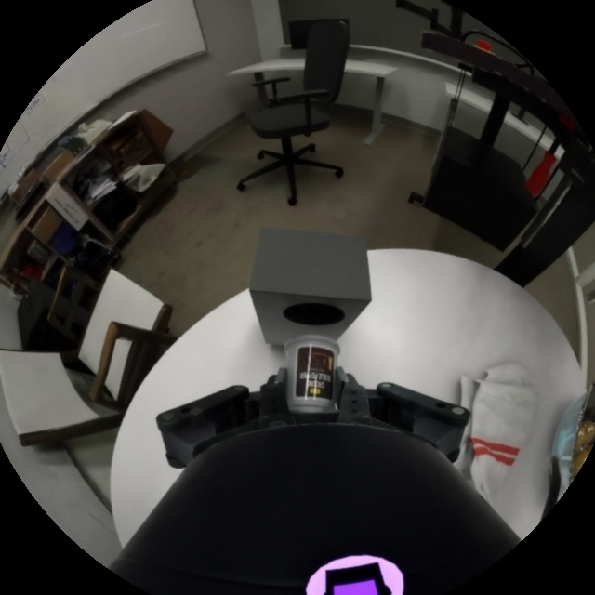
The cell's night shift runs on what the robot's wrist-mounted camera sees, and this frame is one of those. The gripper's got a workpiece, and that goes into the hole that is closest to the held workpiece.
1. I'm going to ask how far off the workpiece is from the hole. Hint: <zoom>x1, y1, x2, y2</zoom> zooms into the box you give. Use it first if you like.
<zoom>220, 280, 390, 450</zoom>
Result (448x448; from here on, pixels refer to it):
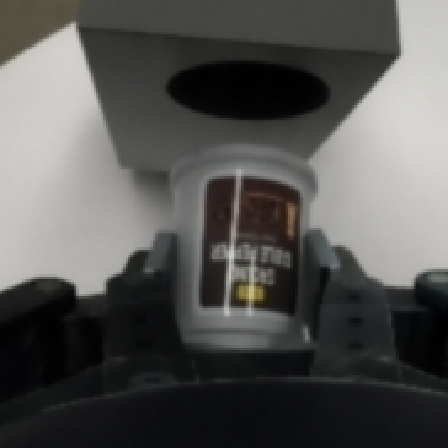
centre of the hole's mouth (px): [248, 94]
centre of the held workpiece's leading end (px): [244, 180]
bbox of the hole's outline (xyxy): [165, 61, 330, 120]
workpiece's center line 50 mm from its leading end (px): [234, 341]
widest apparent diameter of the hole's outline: 165 px
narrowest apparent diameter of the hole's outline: 59 px
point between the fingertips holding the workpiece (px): [242, 258]
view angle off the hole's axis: 69.4 deg
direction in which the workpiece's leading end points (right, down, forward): [0.08, -0.76, 0.64]
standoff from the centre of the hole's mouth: 18.8 mm
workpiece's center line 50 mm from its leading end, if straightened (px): [234, 345]
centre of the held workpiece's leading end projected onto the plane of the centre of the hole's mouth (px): [247, 122]

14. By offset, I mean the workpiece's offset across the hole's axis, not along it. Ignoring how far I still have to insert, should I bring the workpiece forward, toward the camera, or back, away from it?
I should bring it forward.

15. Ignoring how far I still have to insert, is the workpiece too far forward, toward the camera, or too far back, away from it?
It's too far back.

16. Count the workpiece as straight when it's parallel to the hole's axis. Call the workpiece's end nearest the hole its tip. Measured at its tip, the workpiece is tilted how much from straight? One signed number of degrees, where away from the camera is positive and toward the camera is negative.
+15.3°

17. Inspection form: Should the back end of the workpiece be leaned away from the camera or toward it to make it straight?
The back end should be leaned 15.3° away from the camera.

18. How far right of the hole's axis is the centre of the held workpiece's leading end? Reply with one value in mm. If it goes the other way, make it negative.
0.0
